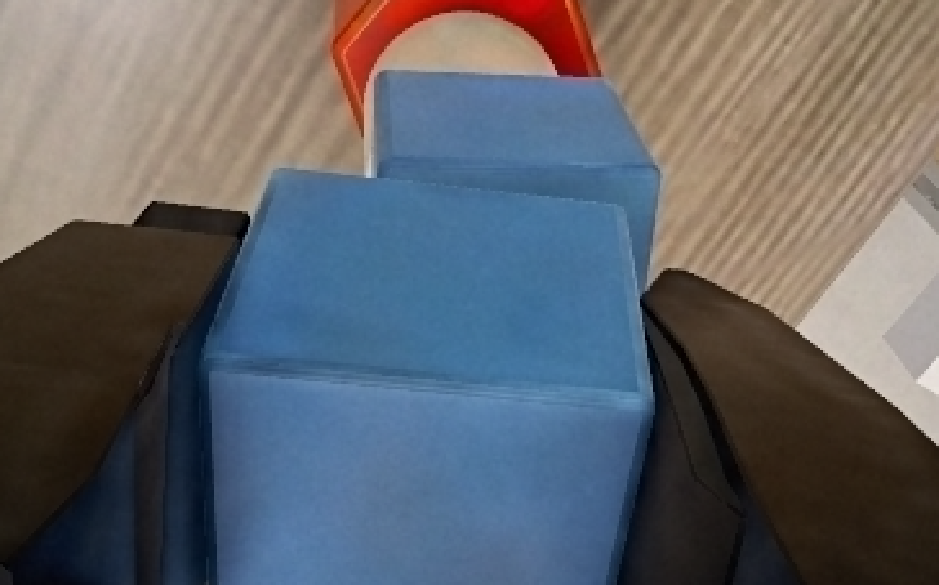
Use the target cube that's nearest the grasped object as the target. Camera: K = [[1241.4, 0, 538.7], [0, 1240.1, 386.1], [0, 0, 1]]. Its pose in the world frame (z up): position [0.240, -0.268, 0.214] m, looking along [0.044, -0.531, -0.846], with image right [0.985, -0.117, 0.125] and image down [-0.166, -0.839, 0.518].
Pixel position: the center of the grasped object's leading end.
[436, 334]
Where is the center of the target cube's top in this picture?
[512, 297]
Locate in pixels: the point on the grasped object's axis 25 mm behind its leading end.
[417, 517]
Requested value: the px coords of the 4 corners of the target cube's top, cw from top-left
[374, 158], [667, 166], [632, 417], [371, 417]
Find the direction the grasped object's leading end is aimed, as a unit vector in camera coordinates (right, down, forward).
[-0.01, -0.57, 0.82]
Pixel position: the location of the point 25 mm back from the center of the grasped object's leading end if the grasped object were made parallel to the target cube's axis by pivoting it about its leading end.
[455, 499]
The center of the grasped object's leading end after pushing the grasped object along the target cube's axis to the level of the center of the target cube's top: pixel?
[428, 260]
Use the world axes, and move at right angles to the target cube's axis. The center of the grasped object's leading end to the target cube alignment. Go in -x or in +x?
+x
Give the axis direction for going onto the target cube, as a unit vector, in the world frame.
[0.00, 0.00, -1.00]
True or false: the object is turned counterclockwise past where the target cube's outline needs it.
False
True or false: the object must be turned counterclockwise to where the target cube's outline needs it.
True
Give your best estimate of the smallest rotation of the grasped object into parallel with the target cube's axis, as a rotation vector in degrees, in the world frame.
[-3, 7, 0]
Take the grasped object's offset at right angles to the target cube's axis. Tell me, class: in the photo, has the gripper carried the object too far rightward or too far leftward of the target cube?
It has carried it too far leftward.
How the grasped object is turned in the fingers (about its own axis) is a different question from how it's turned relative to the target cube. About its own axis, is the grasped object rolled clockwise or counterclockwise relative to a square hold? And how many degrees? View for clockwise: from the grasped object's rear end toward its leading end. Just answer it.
Counterclockwise, 1°
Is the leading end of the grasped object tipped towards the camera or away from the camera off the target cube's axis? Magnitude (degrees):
Towards, 3°
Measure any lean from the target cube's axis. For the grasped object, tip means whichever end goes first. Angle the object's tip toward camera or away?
away
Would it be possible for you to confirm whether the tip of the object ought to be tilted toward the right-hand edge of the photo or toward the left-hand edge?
It ought to be tilted toward the left-hand edge.
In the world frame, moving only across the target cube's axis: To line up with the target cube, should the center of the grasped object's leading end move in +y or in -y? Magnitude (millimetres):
-y, 5.8 mm
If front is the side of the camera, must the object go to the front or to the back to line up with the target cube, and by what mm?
To the back, 5.8 mm.
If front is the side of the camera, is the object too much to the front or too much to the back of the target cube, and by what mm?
Too much to the front, 5.8 mm.
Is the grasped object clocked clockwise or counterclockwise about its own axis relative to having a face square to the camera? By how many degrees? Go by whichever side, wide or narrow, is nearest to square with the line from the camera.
0°
